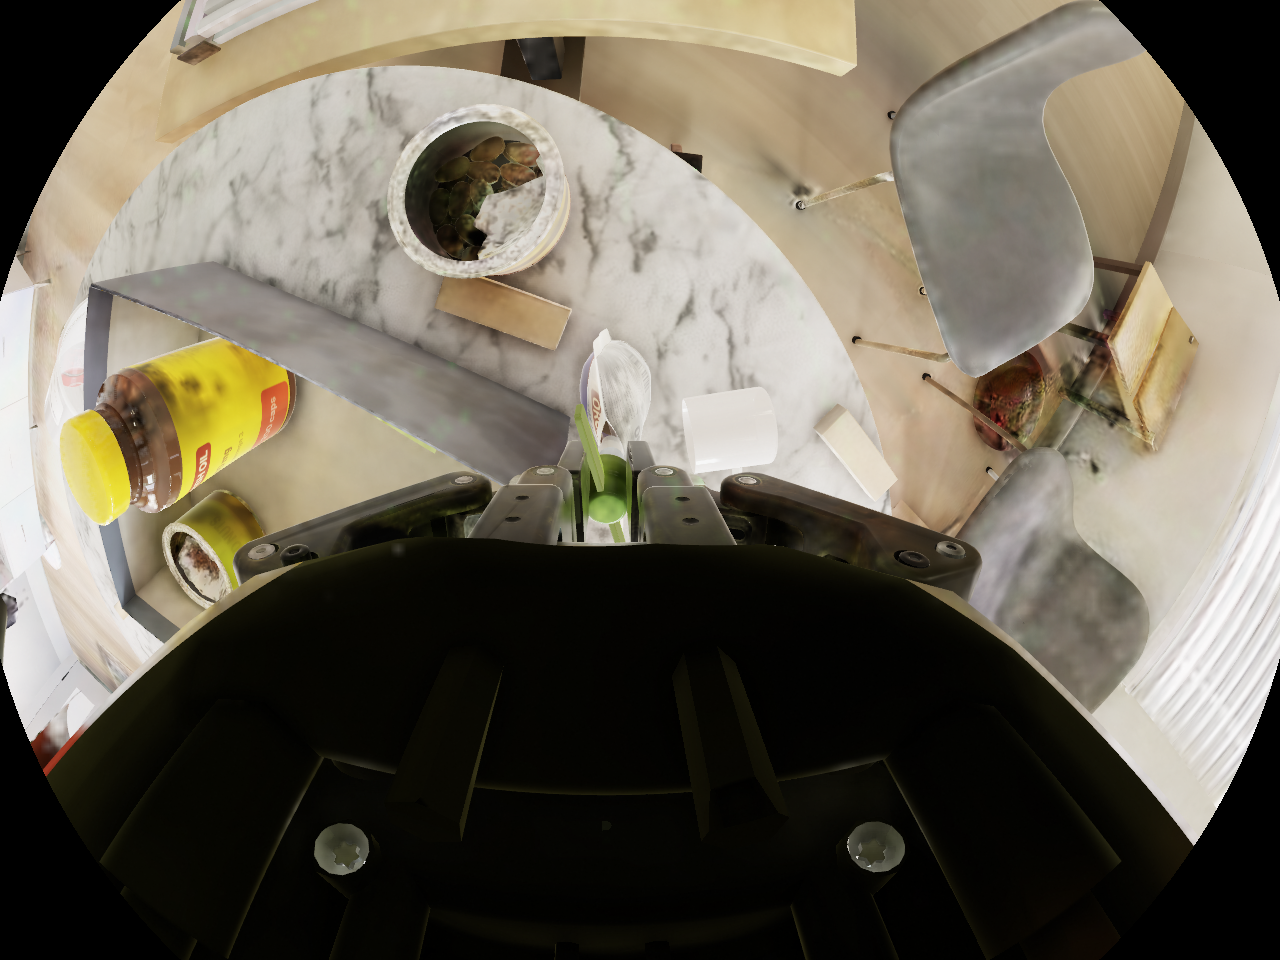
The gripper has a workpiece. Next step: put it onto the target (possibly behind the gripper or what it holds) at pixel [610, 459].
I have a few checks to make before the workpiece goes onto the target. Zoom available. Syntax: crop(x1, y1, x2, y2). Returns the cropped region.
crop(550, 440, 650, 540)
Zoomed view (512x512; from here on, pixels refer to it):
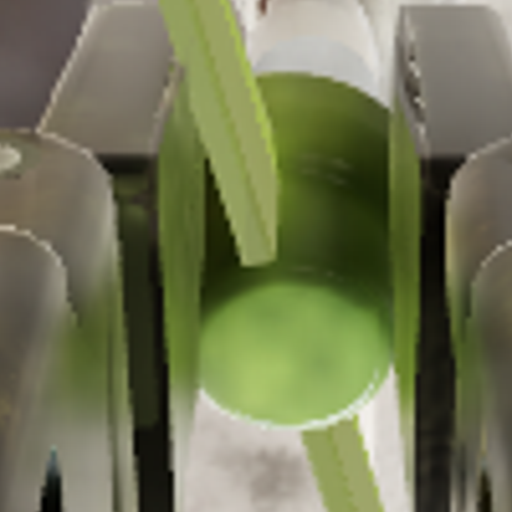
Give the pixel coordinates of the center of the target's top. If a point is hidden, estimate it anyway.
(310, 100)
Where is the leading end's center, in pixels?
(289, 165)
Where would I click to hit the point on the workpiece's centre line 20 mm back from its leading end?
(284, 352)
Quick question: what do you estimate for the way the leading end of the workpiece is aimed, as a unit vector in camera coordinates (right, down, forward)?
[-0.04, -0.58, 0.82]
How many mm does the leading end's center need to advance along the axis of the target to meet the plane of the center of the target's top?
10.8 mm
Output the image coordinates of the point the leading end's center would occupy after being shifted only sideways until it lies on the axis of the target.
(313, 162)
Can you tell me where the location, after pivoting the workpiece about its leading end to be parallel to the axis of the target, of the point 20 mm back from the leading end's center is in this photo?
(291, 303)
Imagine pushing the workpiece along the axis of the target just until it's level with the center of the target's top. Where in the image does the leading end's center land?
(288, 103)
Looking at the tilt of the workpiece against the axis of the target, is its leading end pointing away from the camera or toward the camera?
toward
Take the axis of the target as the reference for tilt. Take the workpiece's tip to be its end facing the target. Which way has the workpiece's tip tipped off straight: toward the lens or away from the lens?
Toward the lens, by 10°.
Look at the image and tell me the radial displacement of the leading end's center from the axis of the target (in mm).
1.6 mm
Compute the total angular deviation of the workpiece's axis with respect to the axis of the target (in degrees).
10°
